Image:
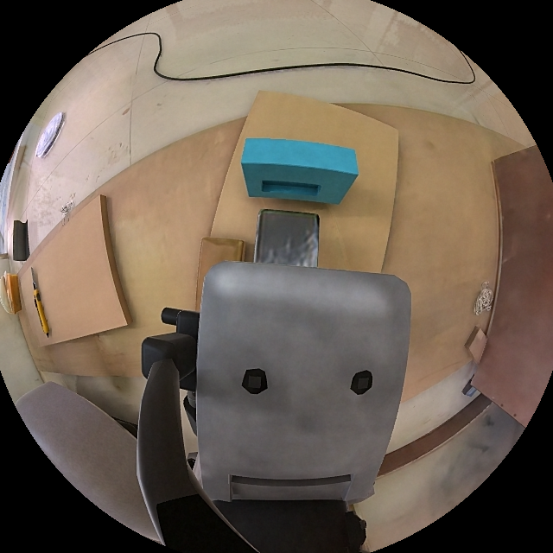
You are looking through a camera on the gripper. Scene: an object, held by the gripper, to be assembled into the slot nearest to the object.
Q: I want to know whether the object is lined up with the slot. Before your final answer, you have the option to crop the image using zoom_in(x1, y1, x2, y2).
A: zoom_in(230, 150, 360, 280)
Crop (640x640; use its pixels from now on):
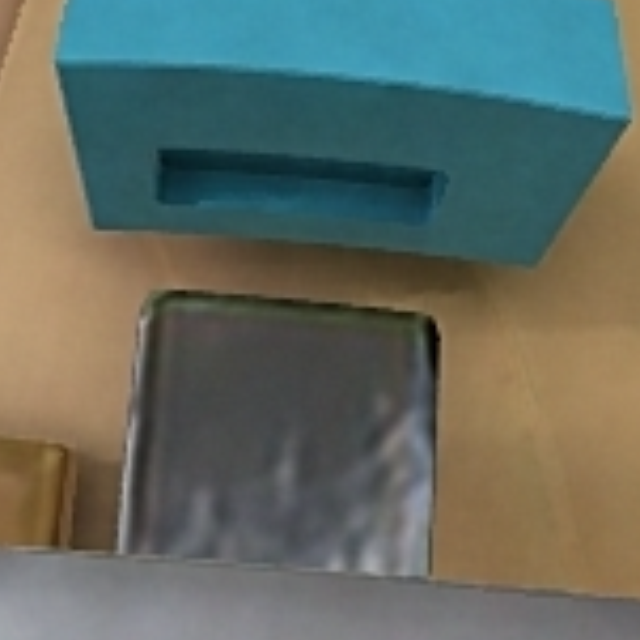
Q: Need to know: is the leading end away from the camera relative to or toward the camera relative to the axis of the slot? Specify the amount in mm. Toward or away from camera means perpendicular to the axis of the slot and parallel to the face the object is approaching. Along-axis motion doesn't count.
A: 3.9 mm toward
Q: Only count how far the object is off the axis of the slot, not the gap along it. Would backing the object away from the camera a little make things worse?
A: No
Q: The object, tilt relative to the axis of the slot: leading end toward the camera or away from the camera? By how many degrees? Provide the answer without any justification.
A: 3 degrees toward
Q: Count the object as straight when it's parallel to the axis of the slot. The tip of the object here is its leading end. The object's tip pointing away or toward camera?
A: toward
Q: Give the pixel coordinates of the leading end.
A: [290, 312]
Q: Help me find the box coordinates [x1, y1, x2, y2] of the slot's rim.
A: [149, 147, 451, 227]
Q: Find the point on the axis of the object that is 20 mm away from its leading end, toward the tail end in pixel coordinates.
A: [283, 406]
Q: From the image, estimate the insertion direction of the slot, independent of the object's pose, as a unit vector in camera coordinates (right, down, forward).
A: [0.07, -0.99, 0.13]
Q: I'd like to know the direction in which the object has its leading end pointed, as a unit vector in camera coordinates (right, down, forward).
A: [0.08, -0.99, 0.07]
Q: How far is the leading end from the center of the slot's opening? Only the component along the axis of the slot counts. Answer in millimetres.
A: 32.9 mm
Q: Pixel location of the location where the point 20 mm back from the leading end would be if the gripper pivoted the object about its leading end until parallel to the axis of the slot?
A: [284, 405]
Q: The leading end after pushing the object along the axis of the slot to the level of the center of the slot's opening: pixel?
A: [297, 176]
